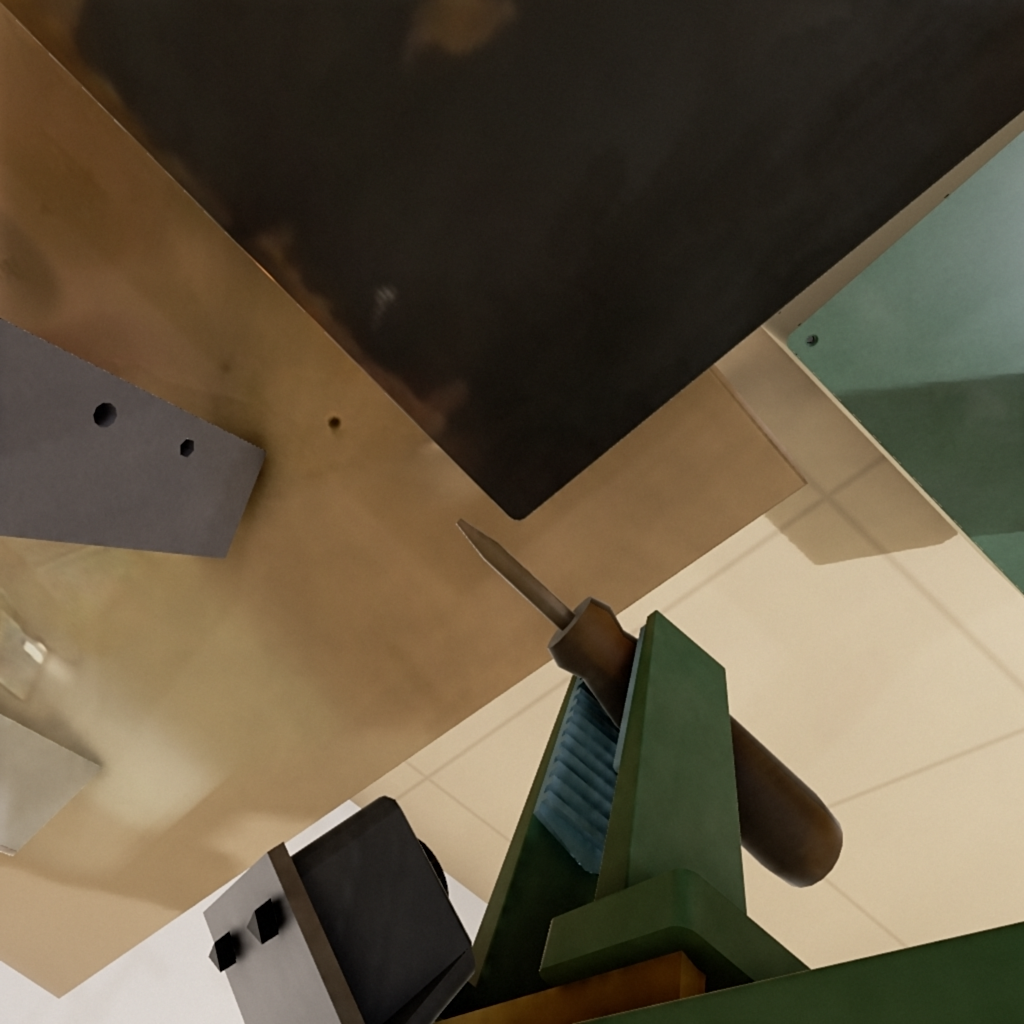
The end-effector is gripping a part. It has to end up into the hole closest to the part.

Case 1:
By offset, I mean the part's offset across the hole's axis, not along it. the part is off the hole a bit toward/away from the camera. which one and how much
away, 7 mm
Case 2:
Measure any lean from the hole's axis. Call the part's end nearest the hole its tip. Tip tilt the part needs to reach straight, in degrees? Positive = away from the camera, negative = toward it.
+3°
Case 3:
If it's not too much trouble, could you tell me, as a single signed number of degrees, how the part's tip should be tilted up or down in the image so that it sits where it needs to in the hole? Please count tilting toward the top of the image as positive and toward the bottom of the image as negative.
-25°
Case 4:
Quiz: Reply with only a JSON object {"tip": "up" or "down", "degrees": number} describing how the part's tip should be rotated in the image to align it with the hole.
{"tip": "down", "degrees": 25}
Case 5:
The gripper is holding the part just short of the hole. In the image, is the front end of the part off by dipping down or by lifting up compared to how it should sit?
up
